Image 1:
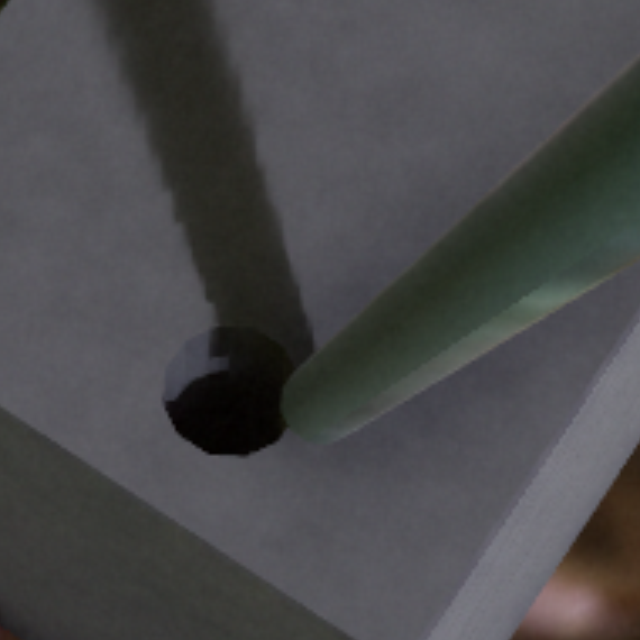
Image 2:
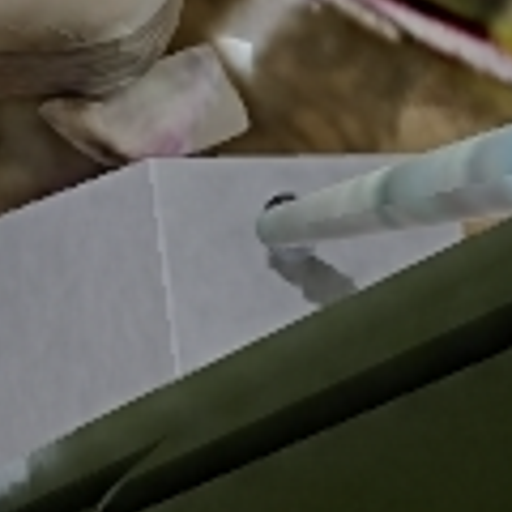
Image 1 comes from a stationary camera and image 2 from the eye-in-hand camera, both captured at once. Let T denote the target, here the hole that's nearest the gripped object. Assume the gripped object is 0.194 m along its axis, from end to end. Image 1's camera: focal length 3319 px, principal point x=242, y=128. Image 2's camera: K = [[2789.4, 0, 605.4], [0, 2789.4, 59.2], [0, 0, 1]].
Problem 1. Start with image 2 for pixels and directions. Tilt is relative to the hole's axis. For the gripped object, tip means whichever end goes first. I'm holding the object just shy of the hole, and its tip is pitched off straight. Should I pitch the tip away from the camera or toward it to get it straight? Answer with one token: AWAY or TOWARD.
TOWARD
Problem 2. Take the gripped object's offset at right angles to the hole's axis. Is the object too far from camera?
No
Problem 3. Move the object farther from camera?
Yes
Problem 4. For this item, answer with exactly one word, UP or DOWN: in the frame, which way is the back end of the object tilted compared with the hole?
DOWN
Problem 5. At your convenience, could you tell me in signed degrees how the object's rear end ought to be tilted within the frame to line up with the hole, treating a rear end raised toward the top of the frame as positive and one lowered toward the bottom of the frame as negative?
+1.9°
